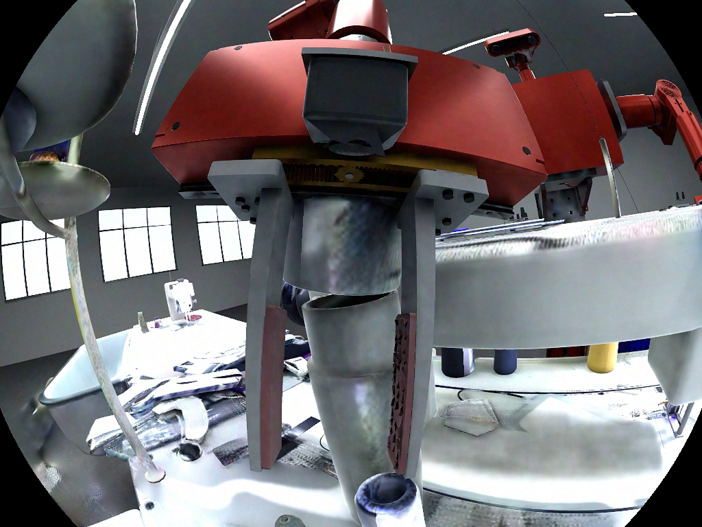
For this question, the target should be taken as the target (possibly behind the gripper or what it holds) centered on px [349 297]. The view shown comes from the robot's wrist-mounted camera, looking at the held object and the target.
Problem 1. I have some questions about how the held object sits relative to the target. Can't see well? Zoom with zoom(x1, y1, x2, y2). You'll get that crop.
zoom(260, 180, 430, 350)
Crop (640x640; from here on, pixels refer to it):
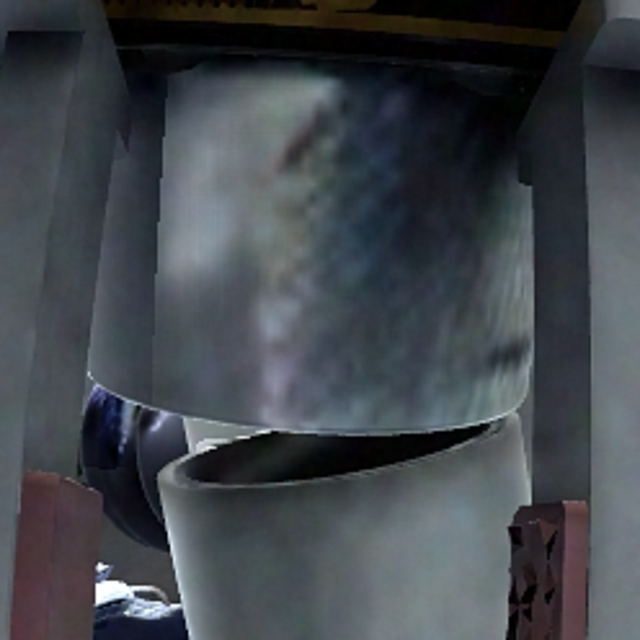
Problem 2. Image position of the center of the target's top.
(337, 443)
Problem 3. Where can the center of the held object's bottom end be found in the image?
(306, 374)
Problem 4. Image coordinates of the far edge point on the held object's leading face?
(306, 336)
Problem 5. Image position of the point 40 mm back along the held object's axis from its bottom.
(324, 95)
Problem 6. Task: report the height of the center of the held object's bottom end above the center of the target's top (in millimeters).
10.8 mm
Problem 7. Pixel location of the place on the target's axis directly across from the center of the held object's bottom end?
(325, 370)
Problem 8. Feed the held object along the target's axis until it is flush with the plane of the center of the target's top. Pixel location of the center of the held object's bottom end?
(318, 447)
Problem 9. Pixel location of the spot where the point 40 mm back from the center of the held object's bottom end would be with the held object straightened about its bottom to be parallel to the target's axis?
(261, 102)
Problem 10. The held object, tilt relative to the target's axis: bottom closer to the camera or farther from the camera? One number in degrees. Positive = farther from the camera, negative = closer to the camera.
6.8
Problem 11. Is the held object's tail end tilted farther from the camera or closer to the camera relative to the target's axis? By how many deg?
closer, 6.8°
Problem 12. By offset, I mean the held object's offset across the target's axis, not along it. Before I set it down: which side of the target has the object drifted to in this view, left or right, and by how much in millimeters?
Left, 2.8 millimeters
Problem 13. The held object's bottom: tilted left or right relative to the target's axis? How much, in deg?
left, 12.9°
